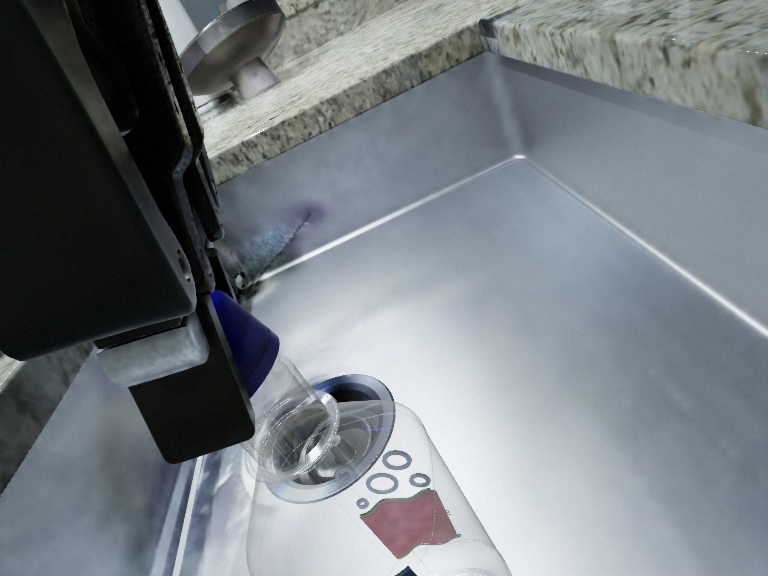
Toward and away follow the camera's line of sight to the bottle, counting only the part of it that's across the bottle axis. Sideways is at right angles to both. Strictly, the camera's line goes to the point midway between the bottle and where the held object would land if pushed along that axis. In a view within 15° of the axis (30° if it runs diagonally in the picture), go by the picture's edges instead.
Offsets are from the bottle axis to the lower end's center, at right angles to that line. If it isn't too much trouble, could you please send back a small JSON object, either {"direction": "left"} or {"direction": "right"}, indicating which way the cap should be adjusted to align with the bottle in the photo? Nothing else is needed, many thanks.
{"direction": "right"}

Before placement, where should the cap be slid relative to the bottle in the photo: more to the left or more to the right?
It should be slid more to the right.

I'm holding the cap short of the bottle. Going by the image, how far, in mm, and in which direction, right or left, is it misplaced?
1.2 mm, left

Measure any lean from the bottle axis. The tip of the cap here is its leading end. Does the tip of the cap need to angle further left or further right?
Further left

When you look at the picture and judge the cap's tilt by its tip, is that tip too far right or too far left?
The tip is too far right.

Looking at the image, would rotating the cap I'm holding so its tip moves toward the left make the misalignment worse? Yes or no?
No

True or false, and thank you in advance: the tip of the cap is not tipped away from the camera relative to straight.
True

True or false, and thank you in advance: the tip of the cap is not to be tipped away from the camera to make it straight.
False

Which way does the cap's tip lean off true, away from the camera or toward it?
Toward

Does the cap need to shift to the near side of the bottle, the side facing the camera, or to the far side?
near

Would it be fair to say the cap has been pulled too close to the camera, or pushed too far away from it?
pushed

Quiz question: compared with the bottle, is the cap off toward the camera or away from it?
Away from it
